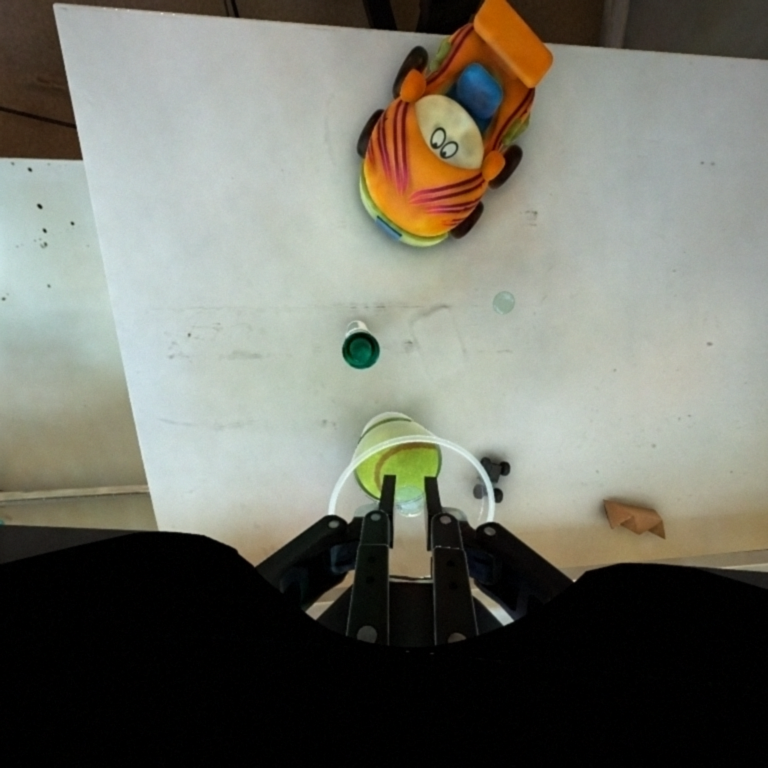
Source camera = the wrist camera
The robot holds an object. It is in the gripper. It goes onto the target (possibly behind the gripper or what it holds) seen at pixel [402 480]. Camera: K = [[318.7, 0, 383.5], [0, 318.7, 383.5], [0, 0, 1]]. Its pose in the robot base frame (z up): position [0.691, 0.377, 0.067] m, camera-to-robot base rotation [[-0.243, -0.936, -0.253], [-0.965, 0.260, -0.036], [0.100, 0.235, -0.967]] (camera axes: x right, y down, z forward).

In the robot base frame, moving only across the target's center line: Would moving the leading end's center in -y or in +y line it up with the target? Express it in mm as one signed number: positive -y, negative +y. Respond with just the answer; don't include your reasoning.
-0.5

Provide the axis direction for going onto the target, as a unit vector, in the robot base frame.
[0.00, 0.00, -1.00]

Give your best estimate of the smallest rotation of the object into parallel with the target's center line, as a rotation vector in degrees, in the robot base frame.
[10, -1, 0]

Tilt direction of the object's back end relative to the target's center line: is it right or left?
left

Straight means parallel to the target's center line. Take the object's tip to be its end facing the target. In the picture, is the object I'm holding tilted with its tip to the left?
No

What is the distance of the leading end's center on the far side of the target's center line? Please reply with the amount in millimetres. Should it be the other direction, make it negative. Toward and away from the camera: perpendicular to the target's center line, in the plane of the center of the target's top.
-3.5

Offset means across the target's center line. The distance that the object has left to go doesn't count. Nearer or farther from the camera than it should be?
nearer

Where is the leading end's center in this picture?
x=409, y=498

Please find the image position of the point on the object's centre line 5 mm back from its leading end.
x=409, y=503

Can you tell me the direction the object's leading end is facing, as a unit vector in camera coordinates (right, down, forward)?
[0.08, -0.26, 0.96]

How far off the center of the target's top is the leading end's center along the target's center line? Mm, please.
26.5 mm

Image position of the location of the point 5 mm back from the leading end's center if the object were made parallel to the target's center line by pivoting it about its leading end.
x=410, y=502

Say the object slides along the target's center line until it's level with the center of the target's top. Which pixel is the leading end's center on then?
x=402, y=475
